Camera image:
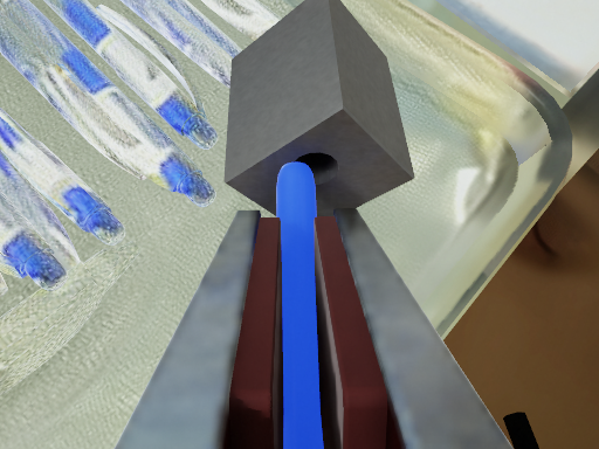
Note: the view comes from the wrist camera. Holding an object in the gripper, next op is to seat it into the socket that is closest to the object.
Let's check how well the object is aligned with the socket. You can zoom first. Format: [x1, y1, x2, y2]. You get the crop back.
[150, 50, 460, 360]
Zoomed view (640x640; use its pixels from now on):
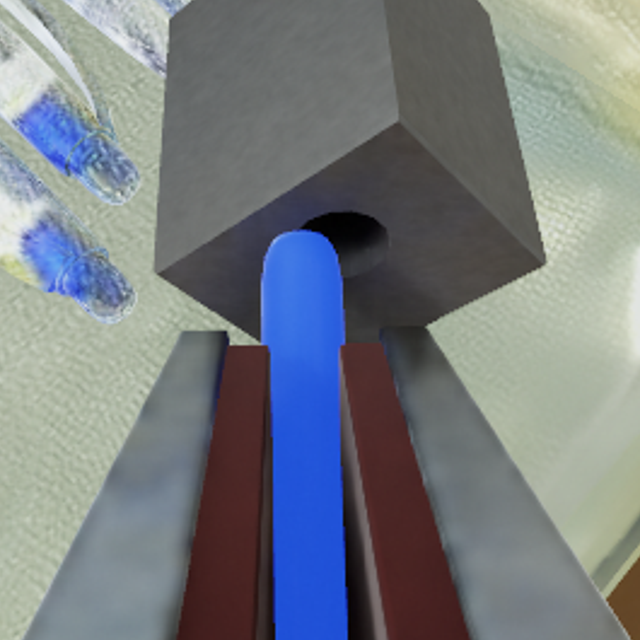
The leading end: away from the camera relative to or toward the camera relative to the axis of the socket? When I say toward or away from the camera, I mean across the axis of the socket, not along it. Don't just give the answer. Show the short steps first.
Leading end at (300,240), socket at (340,246)
Gap along the axis ≈ 2.3 mm
Pushed straight in, it lands at (299,219)
Its miss has a component of 29.0 px toward the camera
Scale that way ≈ 8.06 px/mm
Offset = 29.0 / 8.06 = 3.6 mm
=> Toward
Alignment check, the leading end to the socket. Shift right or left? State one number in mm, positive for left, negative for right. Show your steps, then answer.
Leading end at (300,240), socket at (340,246)
Gap along the axis ≈ 2.3 mm
Pushed straight in, it lands at (299,219)
Its miss has a component of 39.1 px left
Scale that way ≈ 11.79 px/mm
Offset = 39.1 / 11.79 = 3.3 mm
=> -3.3
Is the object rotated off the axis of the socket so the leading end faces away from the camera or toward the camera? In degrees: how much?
Toward, 12°
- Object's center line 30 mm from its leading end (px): (310,611)
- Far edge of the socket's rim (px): (341,278)
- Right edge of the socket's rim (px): (390,242)
